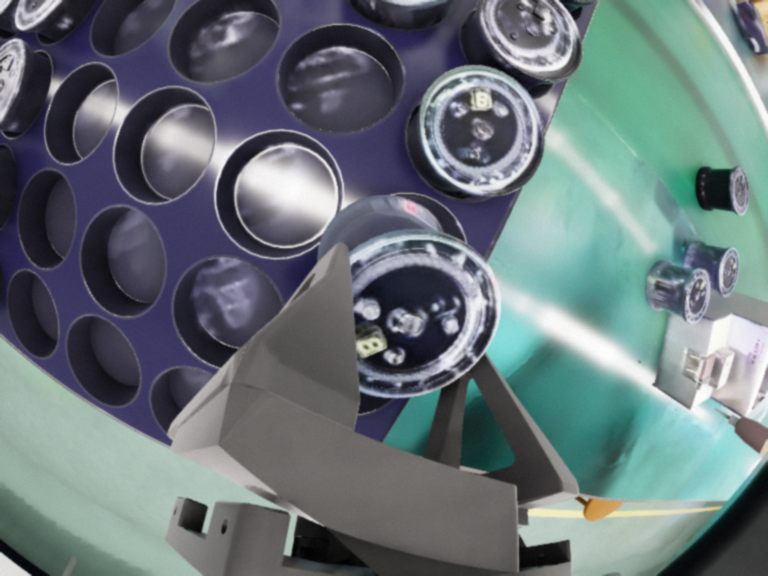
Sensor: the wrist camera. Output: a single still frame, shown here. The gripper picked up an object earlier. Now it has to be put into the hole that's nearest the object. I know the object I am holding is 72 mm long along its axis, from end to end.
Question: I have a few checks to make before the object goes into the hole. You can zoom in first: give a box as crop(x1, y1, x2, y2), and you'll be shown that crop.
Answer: crop(220, 80, 510, 370)
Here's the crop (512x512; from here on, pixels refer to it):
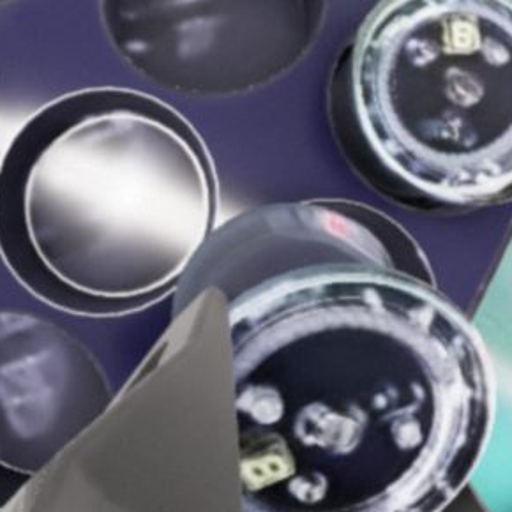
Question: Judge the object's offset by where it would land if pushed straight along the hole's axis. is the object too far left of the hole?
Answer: yes
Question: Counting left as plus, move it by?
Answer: -17 mm
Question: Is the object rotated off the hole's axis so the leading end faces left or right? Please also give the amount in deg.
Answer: Left, 1°
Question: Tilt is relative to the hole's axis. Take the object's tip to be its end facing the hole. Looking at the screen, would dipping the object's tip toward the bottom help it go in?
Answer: Yes
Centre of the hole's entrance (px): (331, 312)
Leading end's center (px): (285, 313)
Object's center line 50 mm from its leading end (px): (318, 387)
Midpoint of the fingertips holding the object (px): (331, 399)
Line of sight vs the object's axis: 23°
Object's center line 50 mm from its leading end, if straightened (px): (314, 345)
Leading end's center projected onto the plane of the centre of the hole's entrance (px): (281, 308)
